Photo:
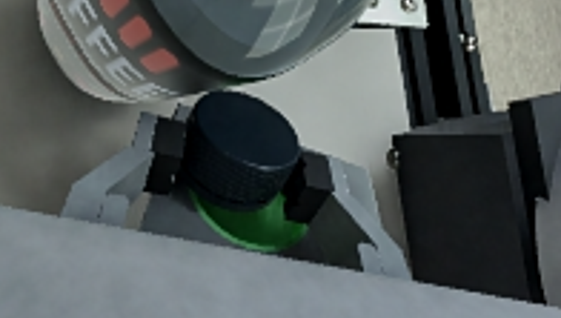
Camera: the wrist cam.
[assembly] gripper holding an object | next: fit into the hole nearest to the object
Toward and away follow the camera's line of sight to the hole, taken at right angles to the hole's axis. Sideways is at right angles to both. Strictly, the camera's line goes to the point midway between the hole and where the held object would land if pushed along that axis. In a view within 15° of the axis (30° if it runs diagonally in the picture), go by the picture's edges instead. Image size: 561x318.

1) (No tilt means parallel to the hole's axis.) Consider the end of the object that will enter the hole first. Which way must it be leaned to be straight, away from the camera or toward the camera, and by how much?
Away from the camera, 4°
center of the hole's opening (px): [251, 189]
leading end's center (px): [227, 165]
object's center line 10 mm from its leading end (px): [238, 144]
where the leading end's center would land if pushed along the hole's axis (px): [223, 173]
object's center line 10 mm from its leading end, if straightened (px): [238, 146]
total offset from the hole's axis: 0.011 m
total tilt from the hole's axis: 4°
